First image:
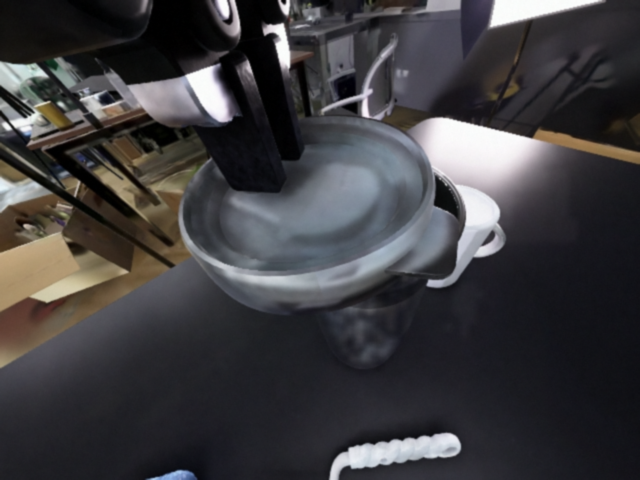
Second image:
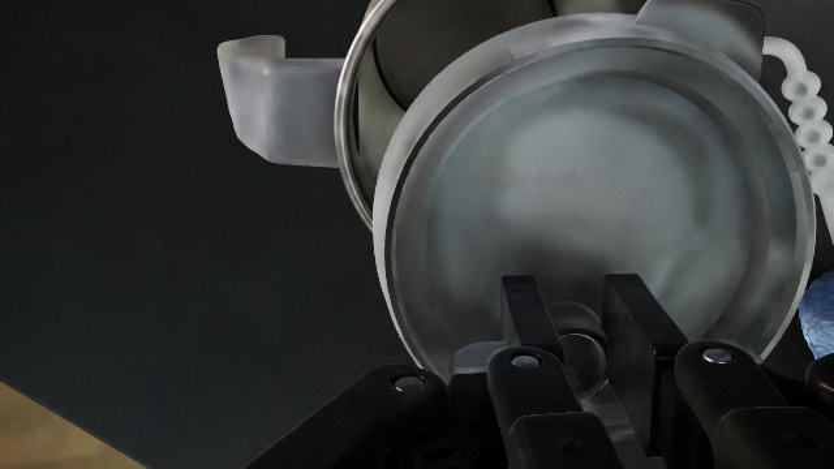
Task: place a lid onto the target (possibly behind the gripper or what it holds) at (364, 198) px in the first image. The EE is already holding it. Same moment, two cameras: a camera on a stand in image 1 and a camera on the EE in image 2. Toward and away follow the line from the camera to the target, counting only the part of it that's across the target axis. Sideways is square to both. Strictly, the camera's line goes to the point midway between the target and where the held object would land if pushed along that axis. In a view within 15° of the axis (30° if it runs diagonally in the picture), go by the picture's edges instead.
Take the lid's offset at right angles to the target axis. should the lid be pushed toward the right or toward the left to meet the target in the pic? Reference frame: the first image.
toward the right

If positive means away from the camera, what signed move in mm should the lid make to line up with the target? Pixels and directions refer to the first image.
+7.3 mm

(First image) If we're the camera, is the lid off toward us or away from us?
toward us
